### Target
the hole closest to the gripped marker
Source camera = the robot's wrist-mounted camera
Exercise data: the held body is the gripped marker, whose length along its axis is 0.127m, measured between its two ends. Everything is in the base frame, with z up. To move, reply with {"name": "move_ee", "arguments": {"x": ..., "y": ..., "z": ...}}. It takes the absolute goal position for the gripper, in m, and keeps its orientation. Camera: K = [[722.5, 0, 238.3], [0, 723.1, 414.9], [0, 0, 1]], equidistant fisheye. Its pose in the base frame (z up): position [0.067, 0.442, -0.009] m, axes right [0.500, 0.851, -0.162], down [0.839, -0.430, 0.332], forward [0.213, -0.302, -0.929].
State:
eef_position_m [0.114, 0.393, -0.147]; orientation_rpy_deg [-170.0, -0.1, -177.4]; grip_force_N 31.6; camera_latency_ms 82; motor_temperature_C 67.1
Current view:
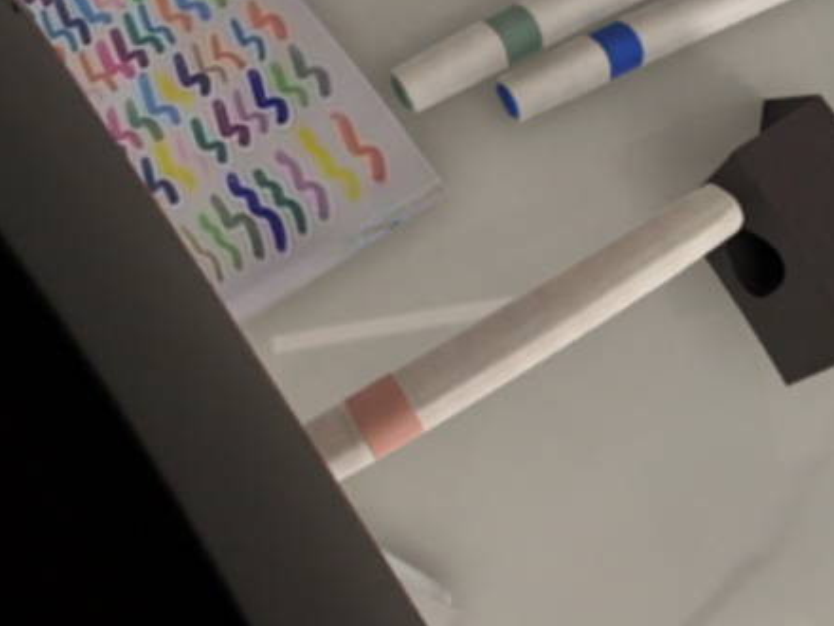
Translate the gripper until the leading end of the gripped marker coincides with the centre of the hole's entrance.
{"name": "move_ee", "arguments": {"x": 0.133, "y": 0.401, "z": -0.158}}
